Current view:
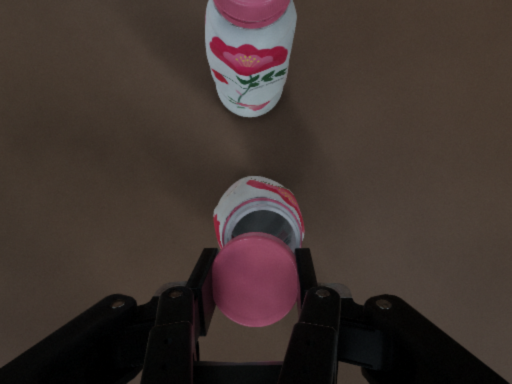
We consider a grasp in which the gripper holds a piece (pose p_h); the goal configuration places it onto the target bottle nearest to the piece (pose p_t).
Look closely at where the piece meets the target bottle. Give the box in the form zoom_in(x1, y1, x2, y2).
zoom_in(120, 144, 360, 384)
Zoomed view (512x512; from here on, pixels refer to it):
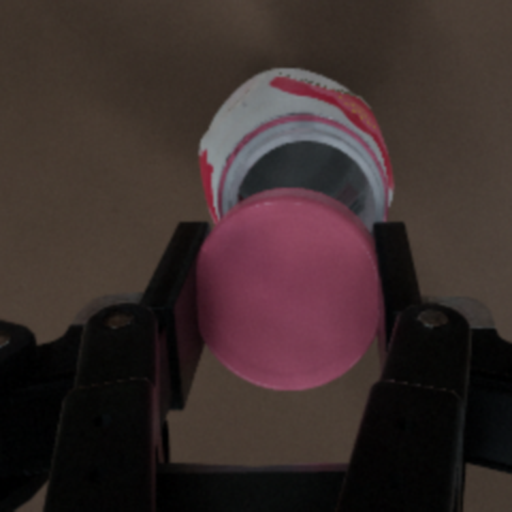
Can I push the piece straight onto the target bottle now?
Not yet. Swing the piece's rear end 5 degrees to the right, pivoting on its leading end. Move the piece 0.003 m to the right and 0.015 m toward the top of the picture. Then push it straight on.
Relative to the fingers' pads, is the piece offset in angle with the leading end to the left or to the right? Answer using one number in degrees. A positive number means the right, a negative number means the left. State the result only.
0
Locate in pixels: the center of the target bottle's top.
(305, 210)
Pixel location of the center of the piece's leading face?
(290, 280)
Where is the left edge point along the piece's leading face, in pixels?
(198, 278)
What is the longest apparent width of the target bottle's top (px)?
158 px
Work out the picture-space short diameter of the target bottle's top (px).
155 px
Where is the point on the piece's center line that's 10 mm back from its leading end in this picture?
(287, 292)
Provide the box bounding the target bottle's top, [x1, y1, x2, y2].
[227, 131, 384, 288]
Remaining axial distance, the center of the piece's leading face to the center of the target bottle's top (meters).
Hard to tell when looking along the axis: about 0.000 to 0.016 m. A look from the side would help.
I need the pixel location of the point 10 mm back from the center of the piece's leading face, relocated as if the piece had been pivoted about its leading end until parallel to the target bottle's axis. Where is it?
(291, 293)
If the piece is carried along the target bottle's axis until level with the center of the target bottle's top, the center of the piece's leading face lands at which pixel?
(290, 276)
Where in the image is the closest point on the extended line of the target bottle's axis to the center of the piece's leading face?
(306, 212)
